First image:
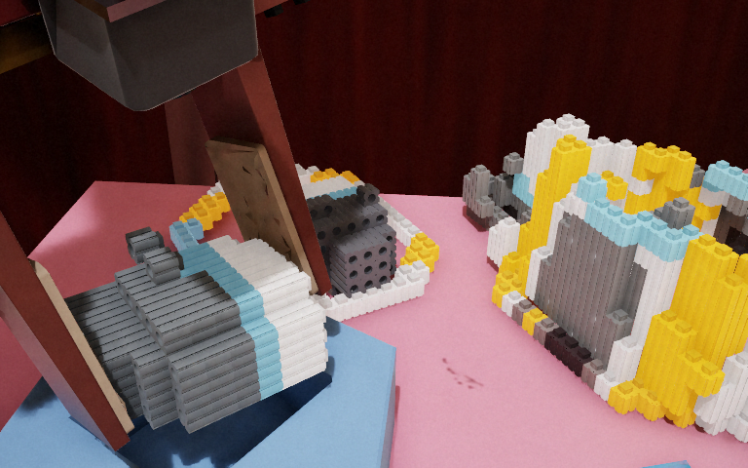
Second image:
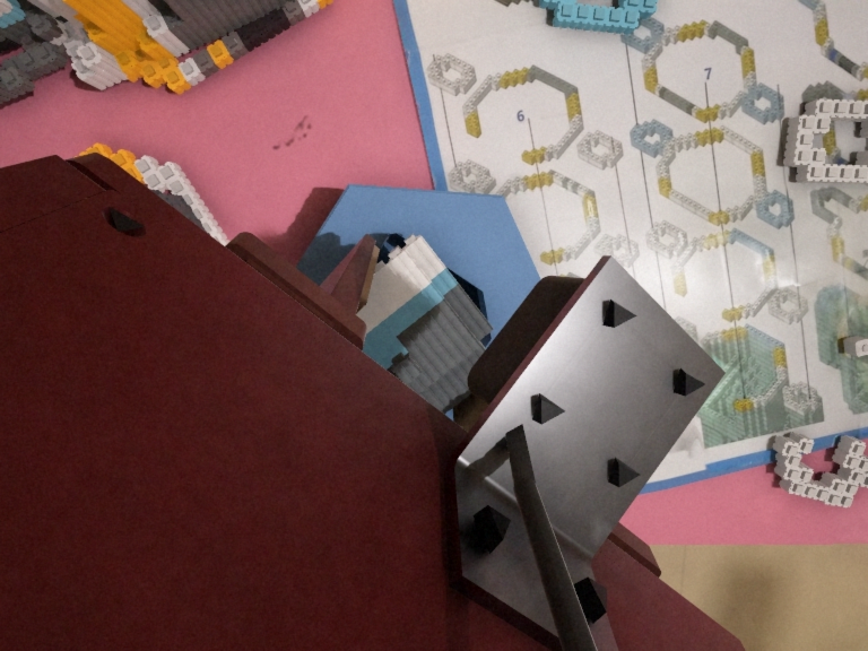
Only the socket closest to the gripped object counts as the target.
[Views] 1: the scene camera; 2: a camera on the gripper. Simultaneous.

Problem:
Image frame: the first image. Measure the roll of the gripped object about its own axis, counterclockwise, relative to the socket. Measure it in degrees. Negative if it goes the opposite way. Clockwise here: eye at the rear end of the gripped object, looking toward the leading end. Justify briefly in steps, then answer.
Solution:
Across its leading end, its midline runs from x=105, y=404 to x=288, y=327
Matched to the socket, that would run from x=121, y=421 to x=270, y=315
So it's rolled about 18° clockwise
=> -18

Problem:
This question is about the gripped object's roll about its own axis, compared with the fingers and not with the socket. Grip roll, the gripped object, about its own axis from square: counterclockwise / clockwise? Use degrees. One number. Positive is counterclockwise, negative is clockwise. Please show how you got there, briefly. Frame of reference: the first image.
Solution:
Across its leading end, its midline runs from x=105, y=404 to x=288, y=327
Square in the fingers, that would run from x=113, y=415 to x=279, y=319
So it's rolled about 11° clockwise
=> -11

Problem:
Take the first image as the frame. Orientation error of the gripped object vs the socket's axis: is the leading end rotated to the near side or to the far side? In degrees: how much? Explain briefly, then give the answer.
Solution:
If it were straight, the gripped object would be seen about 52° from end-on
It's seen about 51° from end-on
Its rear end leans 52 - 51 = 1° to the near side, so its leading end points to the far side
=> Far side, 1°

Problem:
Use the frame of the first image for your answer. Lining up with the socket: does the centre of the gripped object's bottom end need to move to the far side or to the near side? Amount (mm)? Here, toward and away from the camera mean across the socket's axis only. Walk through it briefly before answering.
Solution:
Leading end at x=203, y=363, socket at x=207, y=397
Gap along the axis ≈ 8.8 mm
Pushed straight in, it lands at x=206, y=391
Its miss has a component of 5.1 px to the far side
Scale that way ≈ 2.73 px/mm
Offset = 5.1 / 2.73 = 1.9 mm
=> Near side, 1.9 mm

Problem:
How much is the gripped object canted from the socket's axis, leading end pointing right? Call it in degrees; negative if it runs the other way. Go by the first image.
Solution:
1

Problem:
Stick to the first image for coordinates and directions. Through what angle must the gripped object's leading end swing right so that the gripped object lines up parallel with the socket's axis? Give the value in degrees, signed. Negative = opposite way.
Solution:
-1
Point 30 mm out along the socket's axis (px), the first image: x=193, y=293
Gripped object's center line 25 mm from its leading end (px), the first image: x=188, y=274
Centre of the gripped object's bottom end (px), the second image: x=412, y=328
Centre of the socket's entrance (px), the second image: x=417, y=322
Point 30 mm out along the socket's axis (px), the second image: x=419, y=339
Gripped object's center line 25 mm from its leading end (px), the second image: x=414, y=345
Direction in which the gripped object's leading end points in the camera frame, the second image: [-0.06, -0.19, 0.98]
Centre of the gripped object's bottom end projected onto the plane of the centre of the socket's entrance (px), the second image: x=412, y=323

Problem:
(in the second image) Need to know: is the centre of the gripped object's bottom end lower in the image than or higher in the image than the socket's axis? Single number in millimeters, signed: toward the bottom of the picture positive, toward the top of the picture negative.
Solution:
0.5

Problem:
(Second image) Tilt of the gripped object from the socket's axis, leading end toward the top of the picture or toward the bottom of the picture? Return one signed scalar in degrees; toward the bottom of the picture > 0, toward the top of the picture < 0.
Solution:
-1
